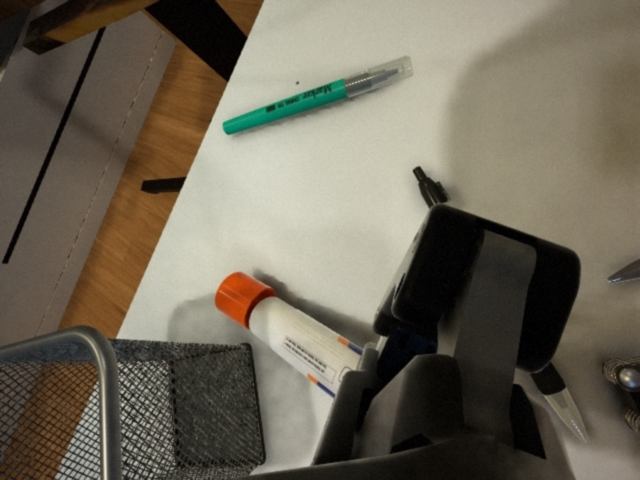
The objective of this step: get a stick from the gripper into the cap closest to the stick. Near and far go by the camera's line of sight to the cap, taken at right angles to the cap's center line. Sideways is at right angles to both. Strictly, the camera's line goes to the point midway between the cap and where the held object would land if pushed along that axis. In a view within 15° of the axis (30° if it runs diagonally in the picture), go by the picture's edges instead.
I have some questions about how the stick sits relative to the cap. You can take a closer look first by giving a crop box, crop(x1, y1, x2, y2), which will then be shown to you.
crop(190, 230, 370, 410)
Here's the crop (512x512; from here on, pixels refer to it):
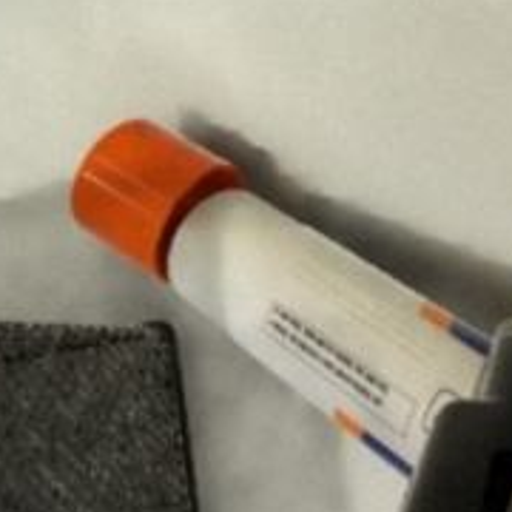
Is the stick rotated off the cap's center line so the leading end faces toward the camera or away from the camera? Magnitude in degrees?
Away, 17.0°
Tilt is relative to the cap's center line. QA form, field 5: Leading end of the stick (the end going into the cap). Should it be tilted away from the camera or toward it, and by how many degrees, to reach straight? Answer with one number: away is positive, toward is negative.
-17.0°
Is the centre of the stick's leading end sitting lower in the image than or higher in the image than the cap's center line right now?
Lower
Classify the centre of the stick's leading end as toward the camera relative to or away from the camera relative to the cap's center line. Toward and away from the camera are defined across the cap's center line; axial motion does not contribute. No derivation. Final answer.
Away
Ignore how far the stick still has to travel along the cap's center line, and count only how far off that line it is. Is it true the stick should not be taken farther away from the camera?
Yes
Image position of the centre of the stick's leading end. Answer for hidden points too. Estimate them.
x=219, y=245
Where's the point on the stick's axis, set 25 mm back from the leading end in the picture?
x=296, y=299
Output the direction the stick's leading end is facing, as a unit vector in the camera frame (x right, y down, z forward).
[-0.69, -0.26, 0.68]
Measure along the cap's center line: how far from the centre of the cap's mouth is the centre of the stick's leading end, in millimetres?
5 mm
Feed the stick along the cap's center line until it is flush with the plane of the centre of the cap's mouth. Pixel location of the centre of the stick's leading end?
x=201, y=234
